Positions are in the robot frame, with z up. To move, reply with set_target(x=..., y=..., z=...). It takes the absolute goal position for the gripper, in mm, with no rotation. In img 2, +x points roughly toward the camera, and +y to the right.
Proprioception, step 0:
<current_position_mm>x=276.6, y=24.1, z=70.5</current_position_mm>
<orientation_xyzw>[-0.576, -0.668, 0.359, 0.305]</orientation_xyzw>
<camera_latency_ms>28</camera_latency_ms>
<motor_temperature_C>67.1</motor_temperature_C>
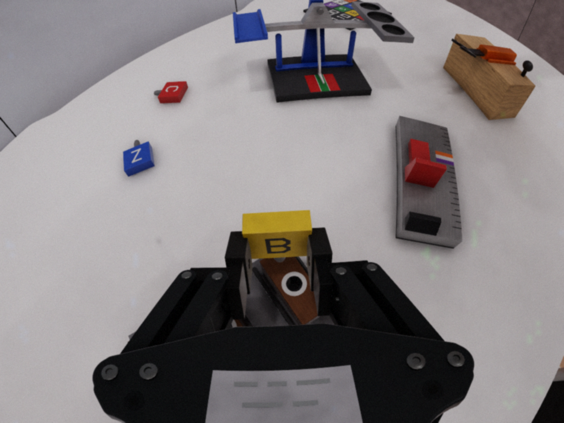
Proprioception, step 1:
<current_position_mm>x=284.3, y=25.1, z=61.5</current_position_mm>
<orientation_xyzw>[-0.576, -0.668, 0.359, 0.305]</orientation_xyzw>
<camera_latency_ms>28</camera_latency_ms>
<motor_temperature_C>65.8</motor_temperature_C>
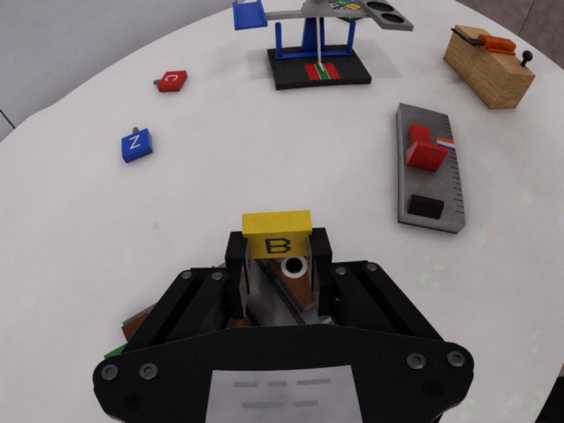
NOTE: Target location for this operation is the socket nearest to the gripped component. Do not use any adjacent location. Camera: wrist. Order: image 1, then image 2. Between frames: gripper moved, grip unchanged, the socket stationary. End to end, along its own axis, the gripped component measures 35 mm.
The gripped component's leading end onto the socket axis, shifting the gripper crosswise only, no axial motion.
set_target(x=282.3, y=32.1, z=61.5)
